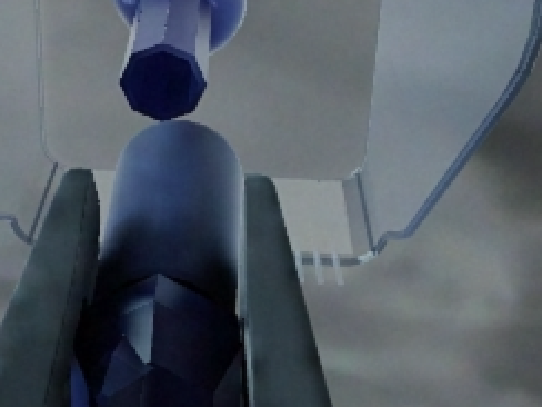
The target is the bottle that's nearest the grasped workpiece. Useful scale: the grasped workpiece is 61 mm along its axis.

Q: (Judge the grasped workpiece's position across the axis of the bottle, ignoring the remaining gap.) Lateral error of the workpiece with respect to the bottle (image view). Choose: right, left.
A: Right
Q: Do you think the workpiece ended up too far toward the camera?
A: No
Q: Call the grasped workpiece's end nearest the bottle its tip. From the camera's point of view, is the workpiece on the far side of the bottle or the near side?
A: The far side
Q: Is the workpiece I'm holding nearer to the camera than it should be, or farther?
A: It's farther than it should be.
